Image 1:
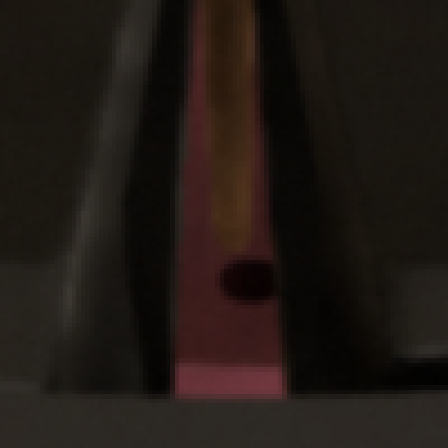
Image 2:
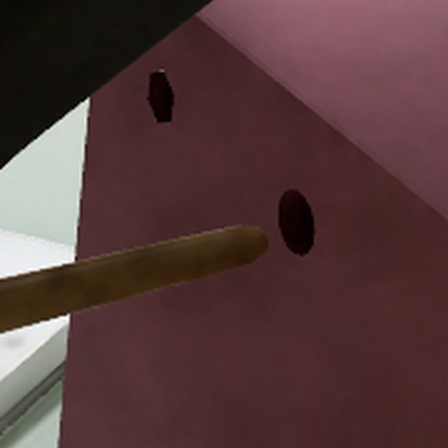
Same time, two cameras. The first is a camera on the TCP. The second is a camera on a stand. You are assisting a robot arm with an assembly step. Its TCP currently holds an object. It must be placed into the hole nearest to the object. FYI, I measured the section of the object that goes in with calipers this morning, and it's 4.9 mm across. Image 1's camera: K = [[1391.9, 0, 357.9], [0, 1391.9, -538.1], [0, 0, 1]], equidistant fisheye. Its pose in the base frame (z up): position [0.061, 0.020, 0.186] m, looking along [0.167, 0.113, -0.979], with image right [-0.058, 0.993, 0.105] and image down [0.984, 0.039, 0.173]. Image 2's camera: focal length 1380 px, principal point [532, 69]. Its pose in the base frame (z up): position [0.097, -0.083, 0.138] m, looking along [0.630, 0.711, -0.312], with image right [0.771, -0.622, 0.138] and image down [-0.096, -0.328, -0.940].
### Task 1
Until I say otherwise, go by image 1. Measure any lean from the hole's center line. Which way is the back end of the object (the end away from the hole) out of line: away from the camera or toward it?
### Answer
Away from the camera
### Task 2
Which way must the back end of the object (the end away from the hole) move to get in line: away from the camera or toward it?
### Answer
Toward it
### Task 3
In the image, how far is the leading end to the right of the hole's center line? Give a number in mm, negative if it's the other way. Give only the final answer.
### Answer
-1.8
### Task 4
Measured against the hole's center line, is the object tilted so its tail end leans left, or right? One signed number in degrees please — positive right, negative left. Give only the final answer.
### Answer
1
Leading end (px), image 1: [233, 245]
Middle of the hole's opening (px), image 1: [251, 280]
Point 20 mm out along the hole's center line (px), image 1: [247, 134]
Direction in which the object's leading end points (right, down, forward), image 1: [-0.02, 0.99, 0.13]
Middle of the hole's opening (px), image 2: [296, 222]
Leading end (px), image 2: [261, 240]
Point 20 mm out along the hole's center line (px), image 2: [111, 261]
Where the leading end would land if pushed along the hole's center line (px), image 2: [305, 230]
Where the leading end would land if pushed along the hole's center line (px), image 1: [234, 280]
